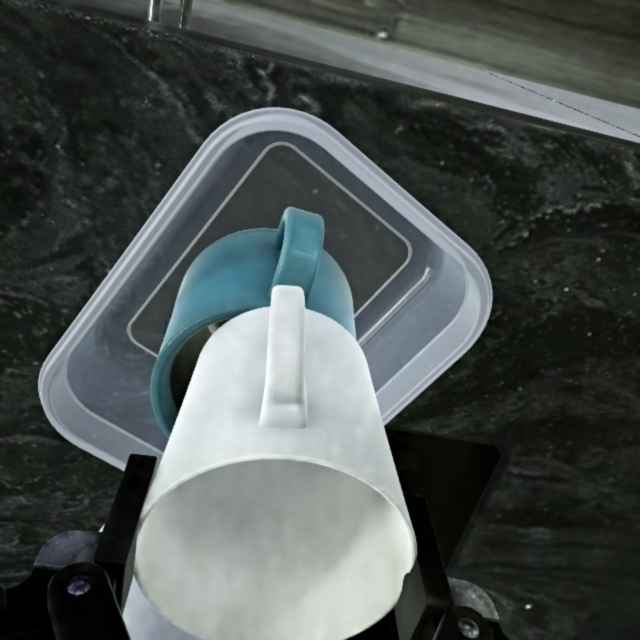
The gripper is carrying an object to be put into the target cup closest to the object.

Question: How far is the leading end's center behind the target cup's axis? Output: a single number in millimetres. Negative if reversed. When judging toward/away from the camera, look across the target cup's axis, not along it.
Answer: -10.4
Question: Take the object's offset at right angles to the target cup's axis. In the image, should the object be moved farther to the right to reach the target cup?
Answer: No
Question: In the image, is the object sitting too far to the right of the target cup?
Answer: Yes
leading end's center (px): (282, 382)
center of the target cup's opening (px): (257, 400)
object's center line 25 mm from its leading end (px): (281, 423)
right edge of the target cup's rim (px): (353, 407)
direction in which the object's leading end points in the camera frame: [-0.03, -0.47, 0.88]
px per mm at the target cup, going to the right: 2.6
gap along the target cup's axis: 1.2 mm
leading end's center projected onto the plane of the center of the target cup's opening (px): (282, 380)
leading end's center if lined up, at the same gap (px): (256, 402)
